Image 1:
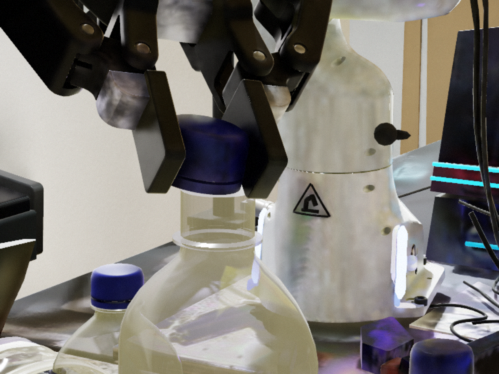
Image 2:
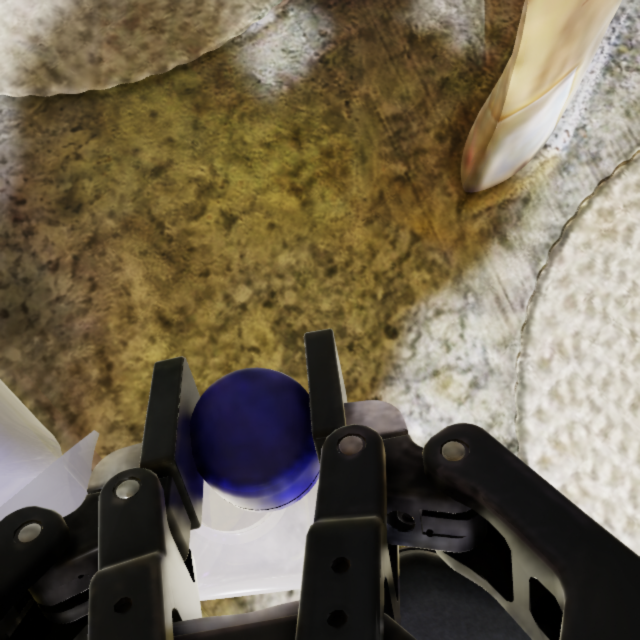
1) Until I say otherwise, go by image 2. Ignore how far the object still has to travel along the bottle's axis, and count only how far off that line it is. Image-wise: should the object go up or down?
Down

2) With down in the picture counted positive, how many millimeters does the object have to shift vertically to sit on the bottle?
6 mm

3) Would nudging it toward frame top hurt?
Yes

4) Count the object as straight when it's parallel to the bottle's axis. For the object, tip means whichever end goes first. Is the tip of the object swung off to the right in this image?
Yes.

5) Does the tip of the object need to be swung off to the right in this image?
No.

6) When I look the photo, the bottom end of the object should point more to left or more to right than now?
left

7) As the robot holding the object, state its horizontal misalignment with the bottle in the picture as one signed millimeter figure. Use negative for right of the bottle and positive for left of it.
-9 mm

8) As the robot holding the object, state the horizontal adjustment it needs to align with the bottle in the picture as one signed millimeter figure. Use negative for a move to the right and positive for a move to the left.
+9 mm

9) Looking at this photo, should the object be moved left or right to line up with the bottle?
It should be moved left.

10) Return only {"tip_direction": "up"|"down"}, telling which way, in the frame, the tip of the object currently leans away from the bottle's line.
{"tip_direction": "down"}
